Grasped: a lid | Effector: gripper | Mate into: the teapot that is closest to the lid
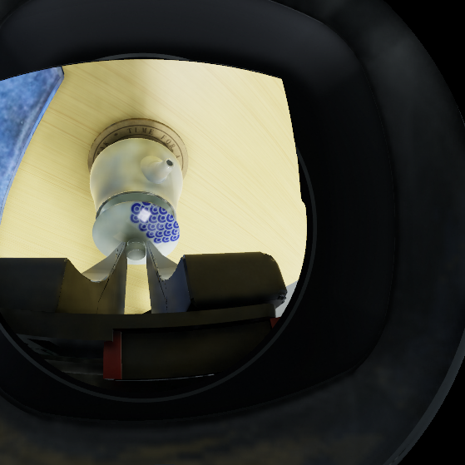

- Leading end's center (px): [136, 226]
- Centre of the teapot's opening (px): [136, 222]
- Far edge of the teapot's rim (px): [136, 245]
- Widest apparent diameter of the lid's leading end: 68 px
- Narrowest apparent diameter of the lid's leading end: 50 px
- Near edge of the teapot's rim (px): [136, 193]
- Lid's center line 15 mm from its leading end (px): [135, 241]
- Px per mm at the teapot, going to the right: 1.3
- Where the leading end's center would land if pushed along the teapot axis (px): [136, 222]

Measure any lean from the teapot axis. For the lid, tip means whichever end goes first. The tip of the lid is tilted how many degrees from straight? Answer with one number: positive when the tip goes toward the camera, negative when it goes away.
-6°

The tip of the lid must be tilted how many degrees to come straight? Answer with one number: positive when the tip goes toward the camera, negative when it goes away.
+6°

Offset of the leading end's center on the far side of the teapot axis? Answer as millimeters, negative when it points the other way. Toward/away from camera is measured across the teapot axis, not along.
0.0
